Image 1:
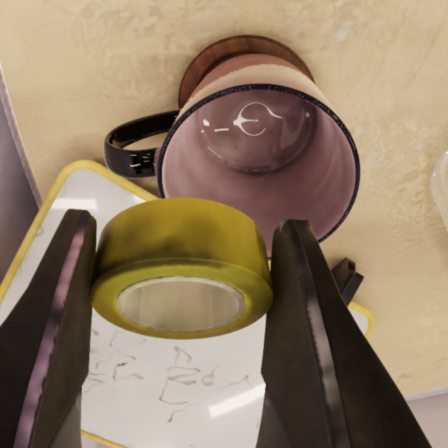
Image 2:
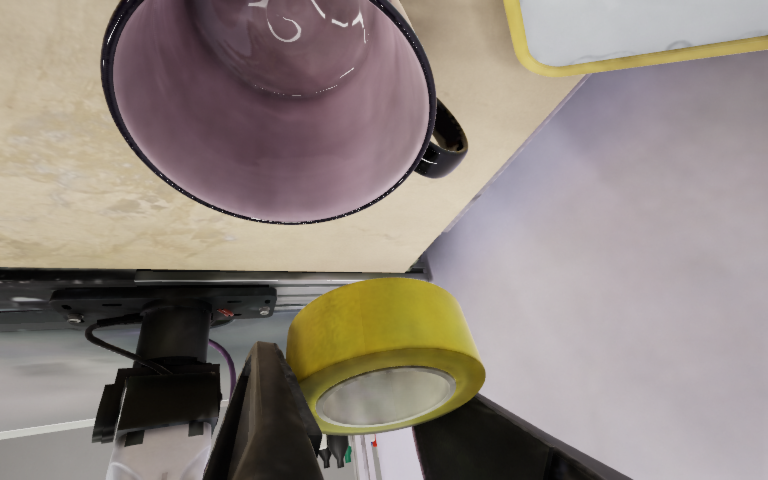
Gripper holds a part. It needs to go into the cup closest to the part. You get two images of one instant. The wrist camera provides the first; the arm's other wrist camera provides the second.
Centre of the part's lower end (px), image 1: [181, 253]
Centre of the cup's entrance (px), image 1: [259, 185]
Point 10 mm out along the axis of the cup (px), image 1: [259, 198]
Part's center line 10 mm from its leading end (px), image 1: [181, 283]
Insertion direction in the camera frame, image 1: [0.20, -0.45, 0.87]
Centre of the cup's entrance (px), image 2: [293, 136]
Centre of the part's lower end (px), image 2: [377, 333]
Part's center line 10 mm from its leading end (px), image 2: [382, 369]
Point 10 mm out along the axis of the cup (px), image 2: [294, 160]
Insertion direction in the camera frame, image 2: [-0.19, -0.84, 0.51]
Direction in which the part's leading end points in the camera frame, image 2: [-0.15, -0.67, 0.72]
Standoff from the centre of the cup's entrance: 58 mm
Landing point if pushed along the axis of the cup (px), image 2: [349, 177]
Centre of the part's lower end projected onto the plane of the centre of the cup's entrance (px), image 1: [205, 159]

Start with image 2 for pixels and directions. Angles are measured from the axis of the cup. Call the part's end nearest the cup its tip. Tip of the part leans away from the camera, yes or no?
Yes

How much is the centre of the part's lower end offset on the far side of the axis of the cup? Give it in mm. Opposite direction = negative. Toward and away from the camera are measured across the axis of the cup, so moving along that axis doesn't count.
20

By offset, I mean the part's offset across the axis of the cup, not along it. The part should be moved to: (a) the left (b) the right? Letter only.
a

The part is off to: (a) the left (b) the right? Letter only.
b

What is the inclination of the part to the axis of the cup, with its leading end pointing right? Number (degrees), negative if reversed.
3

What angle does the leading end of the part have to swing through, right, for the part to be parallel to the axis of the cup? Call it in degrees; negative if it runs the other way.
-3

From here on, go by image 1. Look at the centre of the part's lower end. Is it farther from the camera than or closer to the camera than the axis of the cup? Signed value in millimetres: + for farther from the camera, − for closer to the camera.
-10
